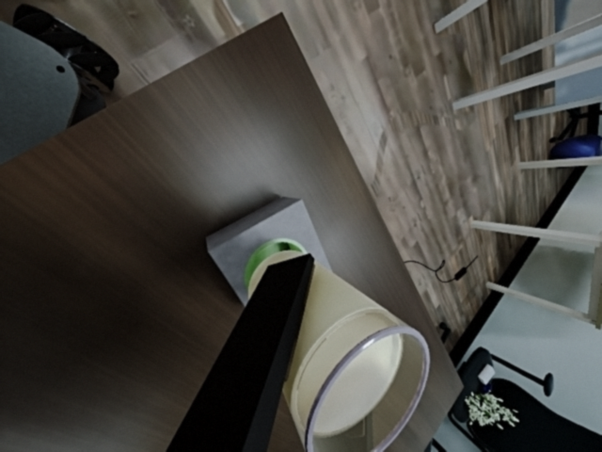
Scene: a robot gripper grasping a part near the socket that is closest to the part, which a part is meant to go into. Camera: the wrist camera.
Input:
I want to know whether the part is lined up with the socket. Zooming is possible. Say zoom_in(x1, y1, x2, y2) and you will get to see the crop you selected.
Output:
zoom_in(150, 170, 420, 440)
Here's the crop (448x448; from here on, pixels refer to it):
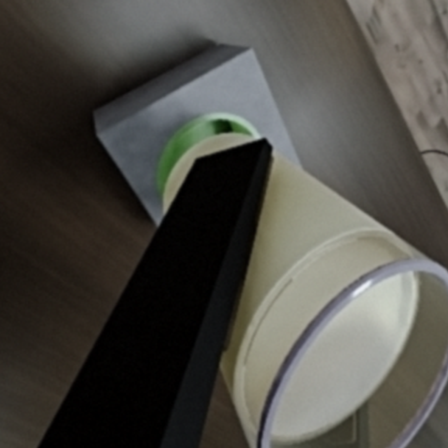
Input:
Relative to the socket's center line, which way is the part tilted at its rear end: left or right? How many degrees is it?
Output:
left, 1.3 degrees
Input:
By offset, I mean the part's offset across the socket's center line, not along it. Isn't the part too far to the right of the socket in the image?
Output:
No
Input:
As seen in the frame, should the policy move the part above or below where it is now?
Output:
Below
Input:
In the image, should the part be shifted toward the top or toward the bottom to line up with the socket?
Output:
Toward the bottom
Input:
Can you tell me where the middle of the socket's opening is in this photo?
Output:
(215, 169)
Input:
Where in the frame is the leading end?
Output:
(223, 189)
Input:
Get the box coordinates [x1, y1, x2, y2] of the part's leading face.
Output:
[162, 132, 275, 245]
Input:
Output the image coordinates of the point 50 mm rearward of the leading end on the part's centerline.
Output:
(286, 269)
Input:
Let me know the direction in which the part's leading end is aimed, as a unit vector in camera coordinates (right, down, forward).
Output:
[-0.43, -0.19, 0.89]
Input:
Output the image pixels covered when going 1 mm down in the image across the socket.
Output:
1.9
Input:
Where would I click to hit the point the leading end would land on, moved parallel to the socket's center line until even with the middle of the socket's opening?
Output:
(200, 163)
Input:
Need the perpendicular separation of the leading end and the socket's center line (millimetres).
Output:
9 mm
